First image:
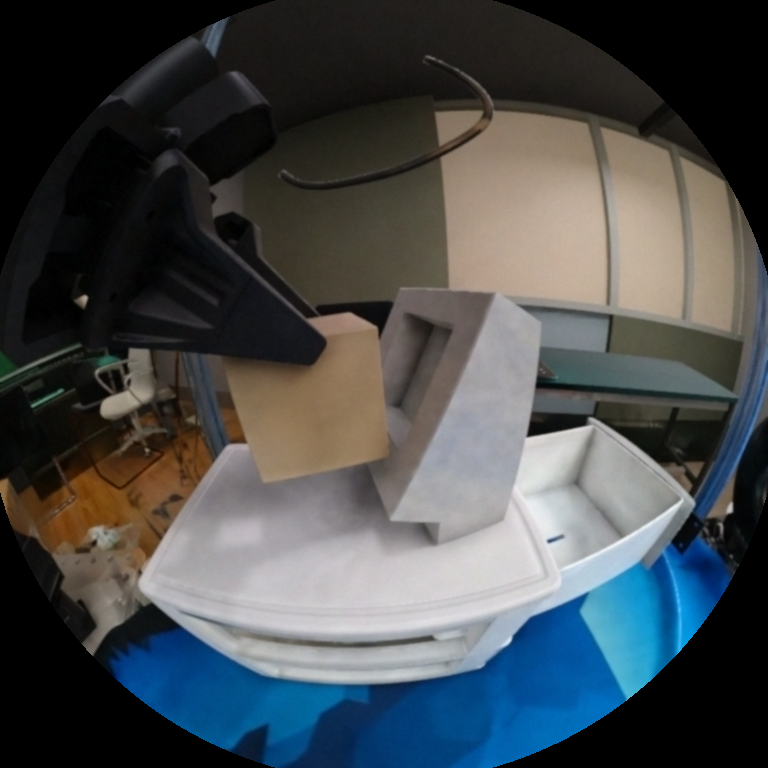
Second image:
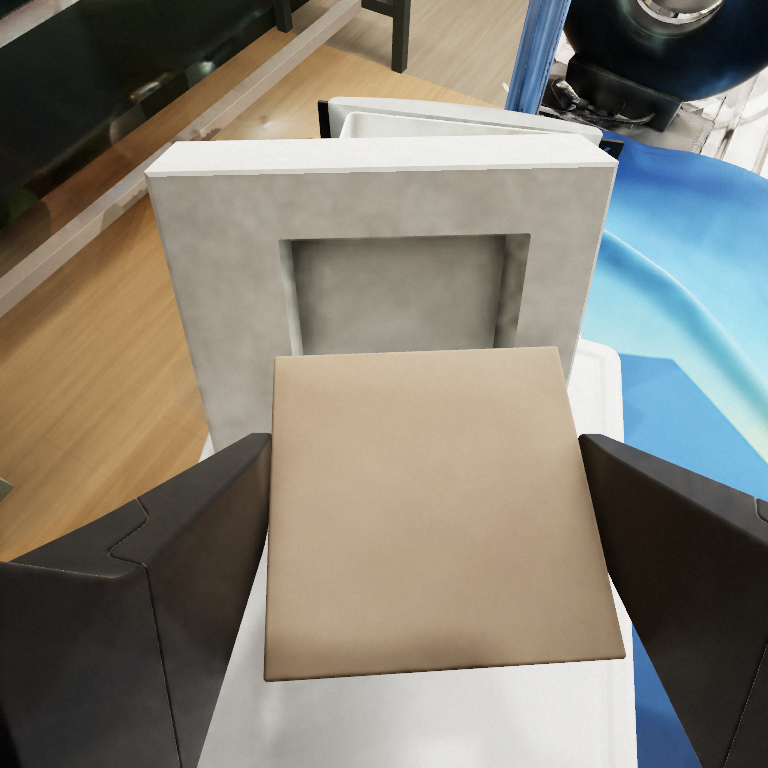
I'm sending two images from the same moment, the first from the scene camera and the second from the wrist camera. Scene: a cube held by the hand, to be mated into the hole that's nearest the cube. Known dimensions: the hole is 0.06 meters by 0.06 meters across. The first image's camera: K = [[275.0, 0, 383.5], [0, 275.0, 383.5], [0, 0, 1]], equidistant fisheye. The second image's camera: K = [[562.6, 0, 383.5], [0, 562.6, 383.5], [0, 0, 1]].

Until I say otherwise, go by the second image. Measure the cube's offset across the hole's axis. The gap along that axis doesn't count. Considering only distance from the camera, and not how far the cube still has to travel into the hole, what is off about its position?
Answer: It is too far from the camera

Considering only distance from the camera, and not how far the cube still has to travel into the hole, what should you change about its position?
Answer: Move it closer to the camera

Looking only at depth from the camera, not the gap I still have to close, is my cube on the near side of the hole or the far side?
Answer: It's on the far side.

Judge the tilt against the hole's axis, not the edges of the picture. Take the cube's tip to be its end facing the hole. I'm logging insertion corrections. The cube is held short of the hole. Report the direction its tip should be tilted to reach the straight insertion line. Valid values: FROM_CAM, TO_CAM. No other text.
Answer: FROM_CAM

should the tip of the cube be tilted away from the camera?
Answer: yes

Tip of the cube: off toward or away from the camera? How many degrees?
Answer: Toward, 28°

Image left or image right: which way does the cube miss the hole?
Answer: Image left

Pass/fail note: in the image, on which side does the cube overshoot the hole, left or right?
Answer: Left
